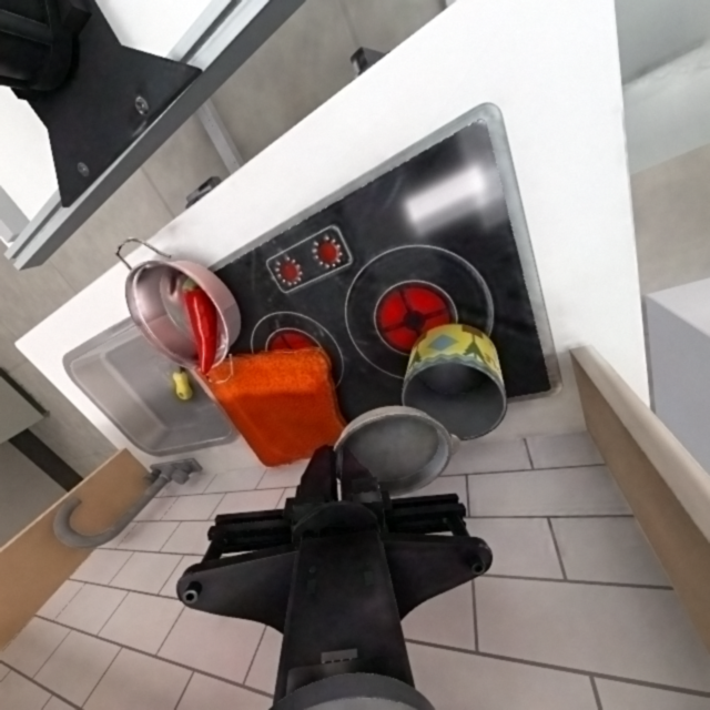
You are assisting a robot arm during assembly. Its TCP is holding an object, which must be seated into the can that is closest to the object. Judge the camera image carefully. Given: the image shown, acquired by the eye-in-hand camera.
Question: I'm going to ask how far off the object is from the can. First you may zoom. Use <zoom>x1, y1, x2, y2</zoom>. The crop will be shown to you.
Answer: <zoom>300, 260, 590, 550</zoom>
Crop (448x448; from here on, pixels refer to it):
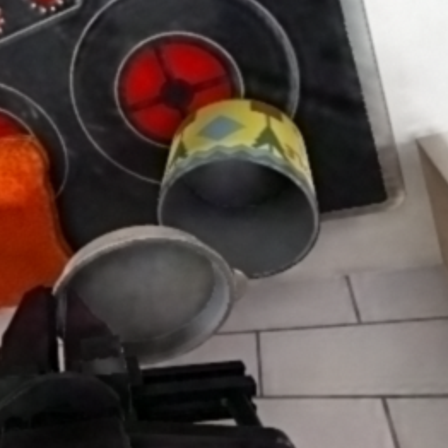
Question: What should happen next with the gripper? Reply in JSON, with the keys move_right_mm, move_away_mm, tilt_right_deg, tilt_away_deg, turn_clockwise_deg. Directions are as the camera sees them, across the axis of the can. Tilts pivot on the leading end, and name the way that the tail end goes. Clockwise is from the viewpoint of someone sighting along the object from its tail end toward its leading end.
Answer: {"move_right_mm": 31.7, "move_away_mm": -6.8, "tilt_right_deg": -21, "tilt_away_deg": 1, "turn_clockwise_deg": 0}
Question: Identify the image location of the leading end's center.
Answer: (138, 286)
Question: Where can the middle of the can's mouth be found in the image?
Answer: (233, 222)
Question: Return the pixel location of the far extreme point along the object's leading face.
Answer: (135, 338)
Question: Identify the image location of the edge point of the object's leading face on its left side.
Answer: (58, 292)
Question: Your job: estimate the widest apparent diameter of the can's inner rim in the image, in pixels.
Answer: 153 px
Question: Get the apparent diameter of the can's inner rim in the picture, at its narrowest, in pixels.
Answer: 114 px
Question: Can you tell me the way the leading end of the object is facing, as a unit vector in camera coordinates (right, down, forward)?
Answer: [-0.08, -0.51, 0.86]
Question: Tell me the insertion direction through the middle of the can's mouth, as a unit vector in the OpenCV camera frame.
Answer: [0.28, -0.50, 0.82]
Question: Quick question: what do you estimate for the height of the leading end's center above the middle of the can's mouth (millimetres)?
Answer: 37.4 mm
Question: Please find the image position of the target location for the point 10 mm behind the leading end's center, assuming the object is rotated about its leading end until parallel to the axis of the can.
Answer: (133, 308)
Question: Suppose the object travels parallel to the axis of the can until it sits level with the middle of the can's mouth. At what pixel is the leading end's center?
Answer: (154, 221)
